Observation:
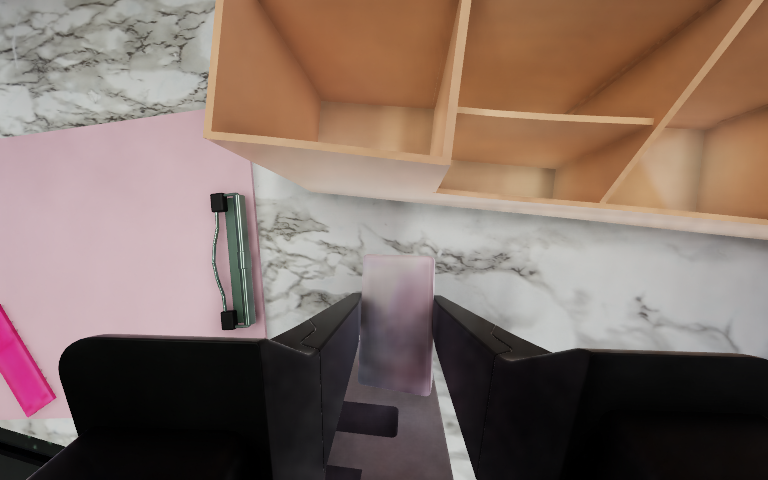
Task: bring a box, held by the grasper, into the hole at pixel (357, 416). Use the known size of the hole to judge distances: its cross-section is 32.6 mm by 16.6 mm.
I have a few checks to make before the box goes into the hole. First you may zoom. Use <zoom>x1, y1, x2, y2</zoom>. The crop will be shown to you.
<zoom>250, 220, 510, 480</zoom>
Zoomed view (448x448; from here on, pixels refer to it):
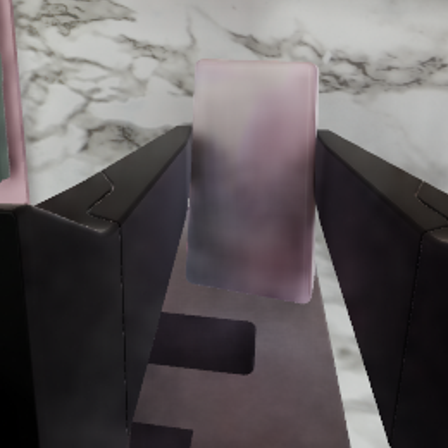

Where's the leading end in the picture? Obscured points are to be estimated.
(250, 282)

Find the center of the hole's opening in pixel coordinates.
(185, 339)

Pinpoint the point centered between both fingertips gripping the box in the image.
(245, 148)

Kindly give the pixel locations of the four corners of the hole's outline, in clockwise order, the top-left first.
(130, 308), (256, 322), (253, 376), (104, 358)

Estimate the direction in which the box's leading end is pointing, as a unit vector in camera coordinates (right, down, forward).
[-0.04, 1.00, -0.08]

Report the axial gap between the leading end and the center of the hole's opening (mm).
11.5 mm

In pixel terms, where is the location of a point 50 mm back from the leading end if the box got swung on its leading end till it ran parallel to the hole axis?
(259, 78)

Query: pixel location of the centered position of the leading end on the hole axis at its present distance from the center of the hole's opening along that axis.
(187, 290)

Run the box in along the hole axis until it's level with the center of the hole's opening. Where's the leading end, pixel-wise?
(248, 329)

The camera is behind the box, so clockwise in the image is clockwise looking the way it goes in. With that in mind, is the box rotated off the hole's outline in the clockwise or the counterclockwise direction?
It's rotated off in the clockwise direction.

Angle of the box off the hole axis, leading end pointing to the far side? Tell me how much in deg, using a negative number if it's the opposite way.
-5.6

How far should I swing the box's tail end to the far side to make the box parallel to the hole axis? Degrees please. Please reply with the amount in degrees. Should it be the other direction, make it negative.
-5.6

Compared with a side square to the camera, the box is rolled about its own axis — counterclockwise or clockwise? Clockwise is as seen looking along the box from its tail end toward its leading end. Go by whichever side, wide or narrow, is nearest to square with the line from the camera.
clockwise

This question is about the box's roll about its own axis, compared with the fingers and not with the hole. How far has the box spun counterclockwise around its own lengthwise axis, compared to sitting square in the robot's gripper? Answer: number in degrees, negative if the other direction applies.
-14.7

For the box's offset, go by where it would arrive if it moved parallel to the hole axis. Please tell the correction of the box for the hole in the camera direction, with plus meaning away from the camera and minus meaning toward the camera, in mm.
-4.2 mm

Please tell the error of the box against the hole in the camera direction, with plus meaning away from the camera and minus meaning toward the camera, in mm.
+4.2 mm
